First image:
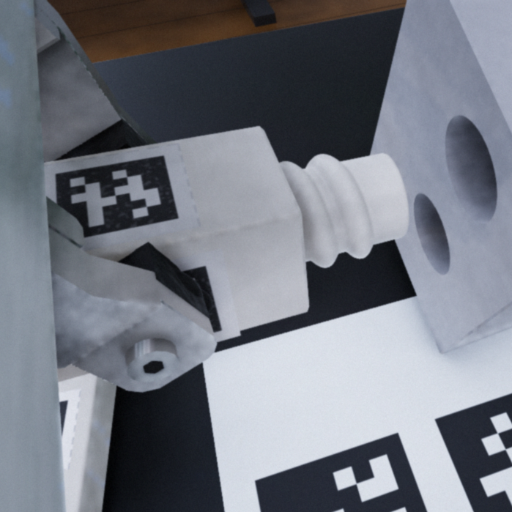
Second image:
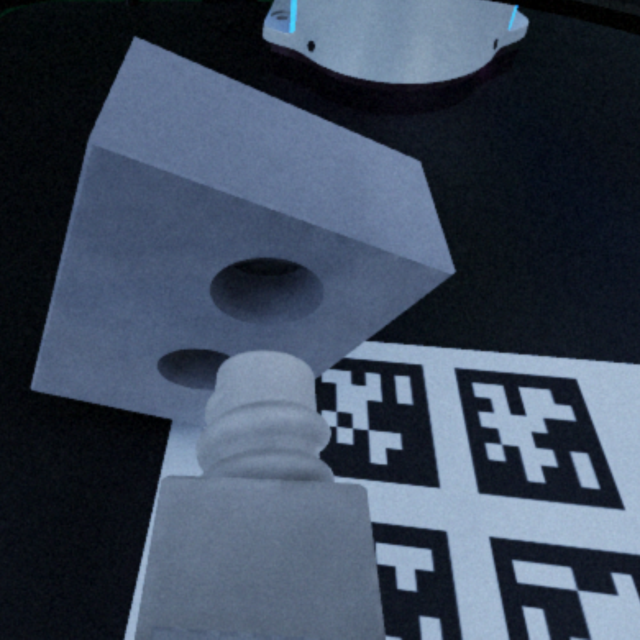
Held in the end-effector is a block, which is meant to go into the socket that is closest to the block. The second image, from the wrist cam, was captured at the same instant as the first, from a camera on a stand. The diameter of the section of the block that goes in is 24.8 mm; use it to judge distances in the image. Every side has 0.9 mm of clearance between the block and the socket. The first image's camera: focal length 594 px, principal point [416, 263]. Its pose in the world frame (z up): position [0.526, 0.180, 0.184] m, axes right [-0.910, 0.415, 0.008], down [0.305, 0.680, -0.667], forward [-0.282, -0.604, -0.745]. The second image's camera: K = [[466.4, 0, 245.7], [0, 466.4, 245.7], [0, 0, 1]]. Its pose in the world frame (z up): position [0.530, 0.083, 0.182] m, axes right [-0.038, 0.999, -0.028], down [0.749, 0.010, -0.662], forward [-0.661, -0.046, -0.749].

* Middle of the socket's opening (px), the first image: [469, 170]
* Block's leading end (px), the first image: [392, 195]
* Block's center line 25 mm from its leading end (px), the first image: [287, 219]
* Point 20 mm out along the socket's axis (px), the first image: [393, 192]
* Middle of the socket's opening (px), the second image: [266, 294]
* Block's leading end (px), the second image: [265, 376]
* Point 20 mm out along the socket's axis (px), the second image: [264, 373]
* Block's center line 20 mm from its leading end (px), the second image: [263, 477]
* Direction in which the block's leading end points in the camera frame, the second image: [0.05, -0.70, 0.72]
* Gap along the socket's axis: 20 mm
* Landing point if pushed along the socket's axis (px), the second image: [266, 296]
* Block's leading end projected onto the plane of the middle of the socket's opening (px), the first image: [469, 173]
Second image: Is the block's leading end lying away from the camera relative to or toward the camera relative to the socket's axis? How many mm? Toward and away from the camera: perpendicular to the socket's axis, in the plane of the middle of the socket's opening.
1 mm away
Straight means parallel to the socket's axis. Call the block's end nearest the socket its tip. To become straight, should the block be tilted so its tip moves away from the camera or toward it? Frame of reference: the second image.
It should be tilted so its tip moves toward the camera.
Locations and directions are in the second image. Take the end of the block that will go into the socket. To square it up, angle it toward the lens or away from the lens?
Toward the lens
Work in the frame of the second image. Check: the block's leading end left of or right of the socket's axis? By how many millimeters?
0 mm
